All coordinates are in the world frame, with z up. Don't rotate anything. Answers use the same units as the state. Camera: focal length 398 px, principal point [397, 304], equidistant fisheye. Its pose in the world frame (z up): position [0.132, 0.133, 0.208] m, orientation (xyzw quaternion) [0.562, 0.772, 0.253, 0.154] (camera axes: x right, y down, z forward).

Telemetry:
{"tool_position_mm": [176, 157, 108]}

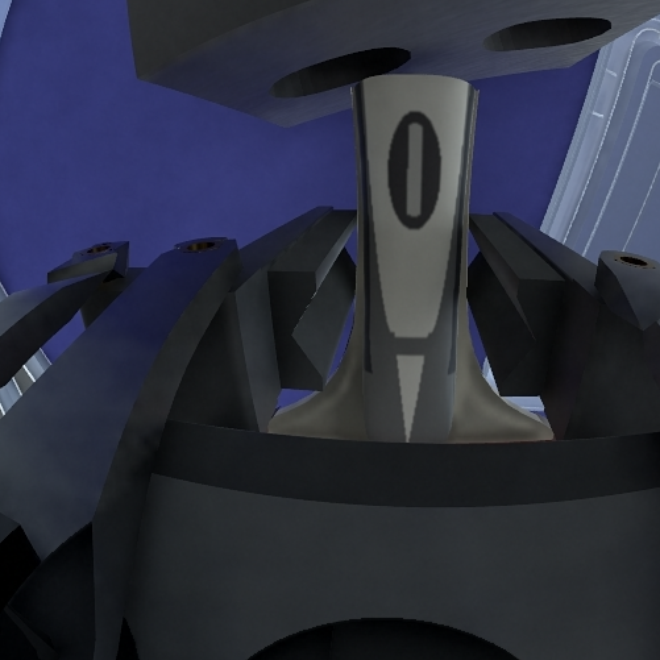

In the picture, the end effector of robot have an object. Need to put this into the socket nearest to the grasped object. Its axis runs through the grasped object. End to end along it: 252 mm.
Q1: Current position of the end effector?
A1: [176, 157, 108]
